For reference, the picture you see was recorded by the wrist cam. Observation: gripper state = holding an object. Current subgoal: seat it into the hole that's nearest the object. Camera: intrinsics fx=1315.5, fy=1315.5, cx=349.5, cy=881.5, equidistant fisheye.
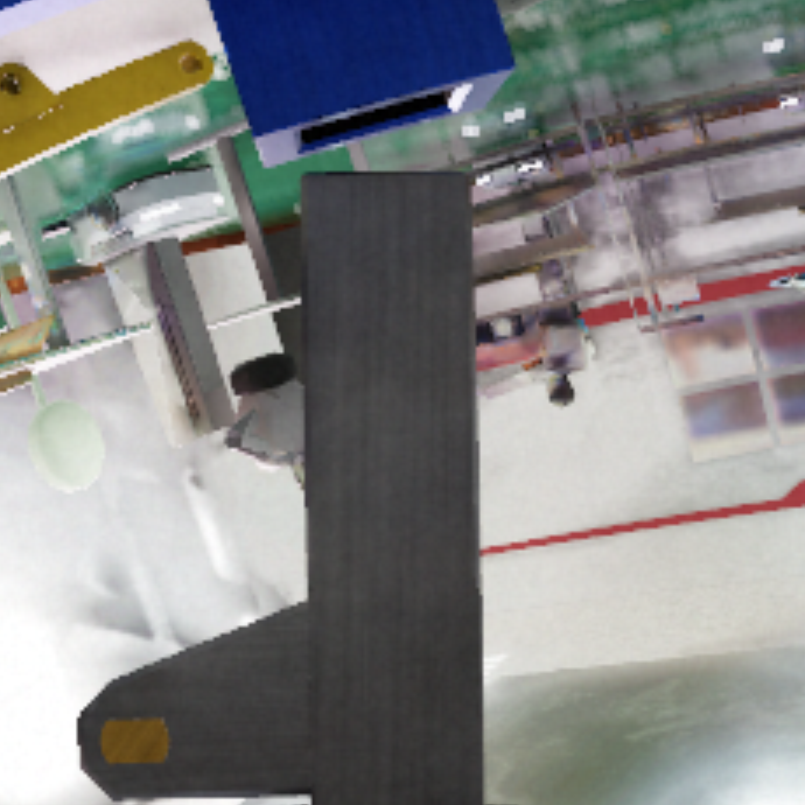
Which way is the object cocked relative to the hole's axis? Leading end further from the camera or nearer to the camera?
further

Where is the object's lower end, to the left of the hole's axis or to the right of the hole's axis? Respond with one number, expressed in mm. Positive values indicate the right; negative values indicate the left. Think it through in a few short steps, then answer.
Leading end at (382,196), hole at (380,119)
Gap along the axis ≈ 10.5 mm
Pushed straight in, it lands at (357,119)
Its miss has a component of 21.1 px to the left
Scale that way ≈ 7.96 px/mm
Offset = 21.1 / 7.96 = 2.7 mm
Answer: -2.7

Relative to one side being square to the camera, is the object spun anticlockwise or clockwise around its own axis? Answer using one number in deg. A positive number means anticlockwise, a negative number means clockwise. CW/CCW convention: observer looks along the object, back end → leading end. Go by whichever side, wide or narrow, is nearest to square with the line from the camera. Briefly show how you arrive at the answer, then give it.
Across its leading end, its midline runs from (301,197) to (463,197)
Square to the camera, that would run from (301,198) to (463,195)
So it's rolled about 3° clockwise
Answer: -3

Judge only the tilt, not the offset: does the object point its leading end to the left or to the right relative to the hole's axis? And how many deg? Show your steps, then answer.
Leading end at (382,196)
50 mm back along its center line: (390,589)
If it were straight, that would be at (491,566)
The difference has a component of 98.6 px to the left
At about 7.95 px/mm, that's 98.6 / 7.95 = 12.4 mm
Its back end leans asin(12.4 / 50) = 14° that way, so its leading end points to the right
Answer: right, 14°

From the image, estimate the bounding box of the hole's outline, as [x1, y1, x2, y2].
[298, 85, 468, 152]

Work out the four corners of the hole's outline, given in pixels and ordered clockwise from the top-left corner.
(298,131), (468,85), (451,111), (301,152)

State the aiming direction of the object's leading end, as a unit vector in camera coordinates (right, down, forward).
[-0.02, -0.98, -0.18]

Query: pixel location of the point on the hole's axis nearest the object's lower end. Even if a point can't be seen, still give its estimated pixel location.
(403,194)
